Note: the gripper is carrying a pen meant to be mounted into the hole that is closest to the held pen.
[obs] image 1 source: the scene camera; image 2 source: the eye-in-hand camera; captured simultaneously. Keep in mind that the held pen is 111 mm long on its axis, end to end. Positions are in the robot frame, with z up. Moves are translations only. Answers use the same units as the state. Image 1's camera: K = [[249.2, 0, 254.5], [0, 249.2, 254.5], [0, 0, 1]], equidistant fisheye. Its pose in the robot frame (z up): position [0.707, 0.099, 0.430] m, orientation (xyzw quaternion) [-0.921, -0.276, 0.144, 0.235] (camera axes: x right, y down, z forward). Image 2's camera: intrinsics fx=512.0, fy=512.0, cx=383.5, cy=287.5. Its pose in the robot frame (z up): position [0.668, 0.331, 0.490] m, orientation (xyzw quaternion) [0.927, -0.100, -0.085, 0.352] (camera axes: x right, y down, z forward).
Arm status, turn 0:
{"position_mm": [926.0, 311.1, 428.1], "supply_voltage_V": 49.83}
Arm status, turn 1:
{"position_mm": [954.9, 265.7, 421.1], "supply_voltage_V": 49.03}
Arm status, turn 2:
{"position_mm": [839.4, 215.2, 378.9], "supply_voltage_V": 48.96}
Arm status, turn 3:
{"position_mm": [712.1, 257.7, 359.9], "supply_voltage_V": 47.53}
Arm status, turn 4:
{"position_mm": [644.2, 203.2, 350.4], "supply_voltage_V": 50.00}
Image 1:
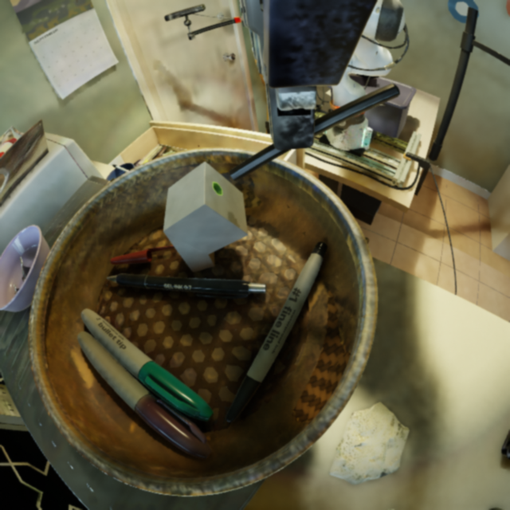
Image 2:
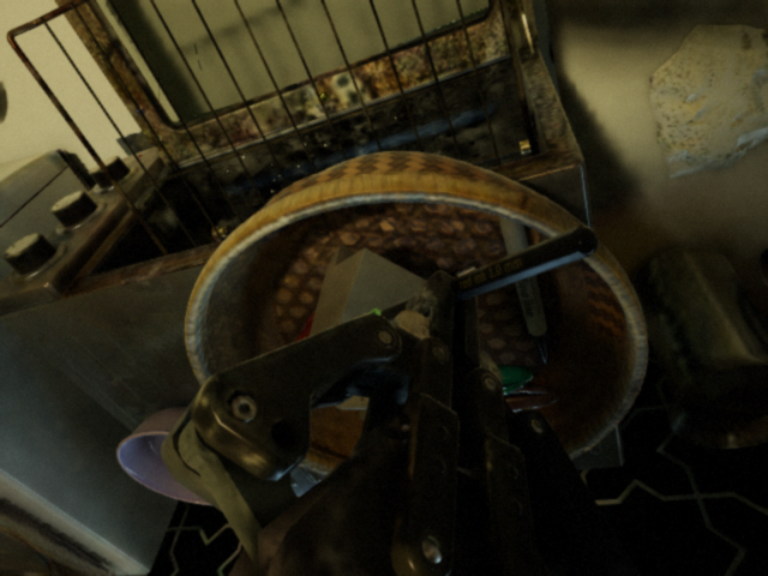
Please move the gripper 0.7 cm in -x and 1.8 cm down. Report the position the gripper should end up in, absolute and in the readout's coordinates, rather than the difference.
[637.2, 203.2, 332.4]

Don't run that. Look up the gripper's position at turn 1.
[954.9, 265.7, 421.1]
